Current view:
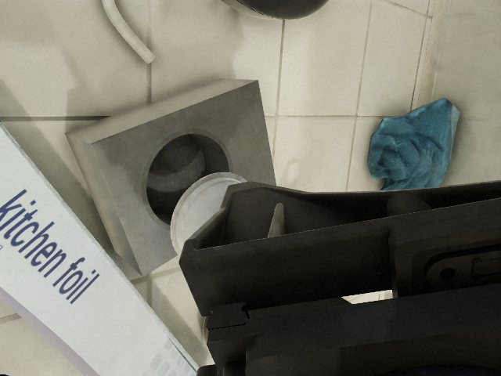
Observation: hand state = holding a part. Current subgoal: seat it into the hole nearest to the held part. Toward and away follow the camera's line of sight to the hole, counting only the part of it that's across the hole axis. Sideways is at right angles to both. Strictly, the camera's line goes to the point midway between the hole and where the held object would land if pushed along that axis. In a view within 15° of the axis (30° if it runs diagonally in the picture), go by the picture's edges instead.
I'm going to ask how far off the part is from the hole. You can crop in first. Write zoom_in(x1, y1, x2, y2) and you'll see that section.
zoom_in(80, 60, 340, 320)
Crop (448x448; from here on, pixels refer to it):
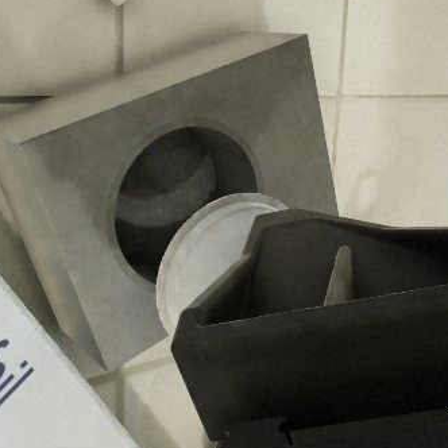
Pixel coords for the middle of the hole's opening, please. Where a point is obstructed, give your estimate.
(191, 208)
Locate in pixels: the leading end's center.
(236, 276)
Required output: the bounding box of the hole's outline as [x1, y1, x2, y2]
[115, 126, 257, 287]
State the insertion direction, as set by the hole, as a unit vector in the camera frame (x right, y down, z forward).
[-0.65, -0.24, 0.72]
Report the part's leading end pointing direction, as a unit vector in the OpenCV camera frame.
[-0.57, -0.27, 0.78]
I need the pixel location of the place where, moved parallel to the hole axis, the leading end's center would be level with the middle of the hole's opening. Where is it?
(172, 244)
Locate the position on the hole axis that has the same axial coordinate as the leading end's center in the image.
(257, 236)
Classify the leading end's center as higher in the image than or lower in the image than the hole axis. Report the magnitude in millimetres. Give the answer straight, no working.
Lower, 13 mm
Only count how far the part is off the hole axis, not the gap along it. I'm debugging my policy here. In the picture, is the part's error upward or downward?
Downward
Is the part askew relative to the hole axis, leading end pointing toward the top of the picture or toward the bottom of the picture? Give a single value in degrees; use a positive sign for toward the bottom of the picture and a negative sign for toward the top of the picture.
-3.8
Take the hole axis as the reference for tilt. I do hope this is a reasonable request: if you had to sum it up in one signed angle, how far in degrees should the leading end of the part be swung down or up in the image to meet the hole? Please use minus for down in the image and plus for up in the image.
-3.8°
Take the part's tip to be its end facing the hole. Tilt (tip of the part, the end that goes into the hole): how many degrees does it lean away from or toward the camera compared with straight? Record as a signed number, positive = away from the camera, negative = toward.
4.1°
